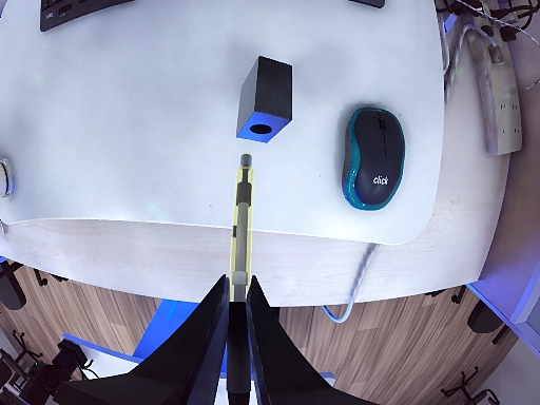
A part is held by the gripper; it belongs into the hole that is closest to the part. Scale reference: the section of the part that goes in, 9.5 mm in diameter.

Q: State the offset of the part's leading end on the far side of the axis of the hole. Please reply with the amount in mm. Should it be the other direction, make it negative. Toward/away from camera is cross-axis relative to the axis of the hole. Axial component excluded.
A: -4.5

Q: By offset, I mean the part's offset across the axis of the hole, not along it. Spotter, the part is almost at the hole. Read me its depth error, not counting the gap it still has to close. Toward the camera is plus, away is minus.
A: +4.5 mm

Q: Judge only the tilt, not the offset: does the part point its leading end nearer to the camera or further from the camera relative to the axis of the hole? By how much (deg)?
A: further, 18°

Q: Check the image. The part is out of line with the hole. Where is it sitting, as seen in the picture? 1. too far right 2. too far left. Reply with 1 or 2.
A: 2

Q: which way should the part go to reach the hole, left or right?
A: right

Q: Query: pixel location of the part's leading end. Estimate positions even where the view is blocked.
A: x=246, y=155

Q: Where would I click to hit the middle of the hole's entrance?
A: x=260, y=129

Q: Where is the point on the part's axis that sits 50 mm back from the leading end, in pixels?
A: x=241, y=241

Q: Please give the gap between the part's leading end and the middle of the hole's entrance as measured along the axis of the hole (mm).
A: 19.2 mm

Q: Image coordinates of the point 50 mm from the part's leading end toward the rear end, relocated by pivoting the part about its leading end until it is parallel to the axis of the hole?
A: x=241, y=245

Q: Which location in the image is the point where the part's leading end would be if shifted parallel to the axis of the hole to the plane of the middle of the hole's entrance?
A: x=248, y=125
